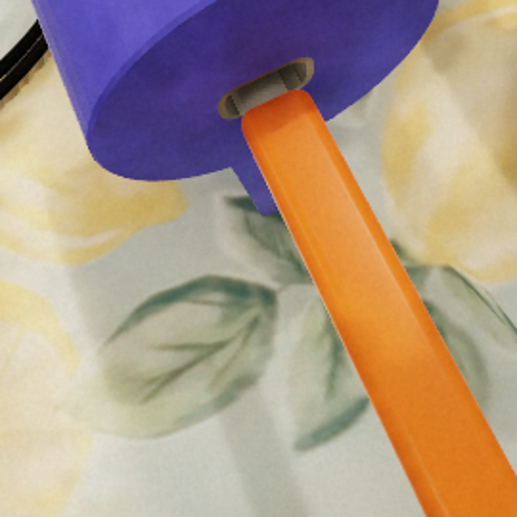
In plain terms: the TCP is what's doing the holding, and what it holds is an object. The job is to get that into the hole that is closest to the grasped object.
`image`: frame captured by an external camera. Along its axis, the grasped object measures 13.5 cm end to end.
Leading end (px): (270, 104)
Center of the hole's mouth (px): (266, 90)
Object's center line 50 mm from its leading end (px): (443, 444)
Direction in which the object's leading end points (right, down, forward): [-0.36, -0.86, 0.37]
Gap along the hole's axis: 2 mm
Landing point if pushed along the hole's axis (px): (265, 94)

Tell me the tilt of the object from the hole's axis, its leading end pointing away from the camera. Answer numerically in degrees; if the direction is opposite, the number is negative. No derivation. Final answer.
5

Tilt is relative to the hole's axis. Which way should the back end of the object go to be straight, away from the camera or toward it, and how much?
Away from the camera, 5 degrees.

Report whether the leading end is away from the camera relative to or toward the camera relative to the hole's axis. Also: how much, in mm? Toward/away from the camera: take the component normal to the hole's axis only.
Away, 1 mm

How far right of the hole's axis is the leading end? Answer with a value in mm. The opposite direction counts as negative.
0
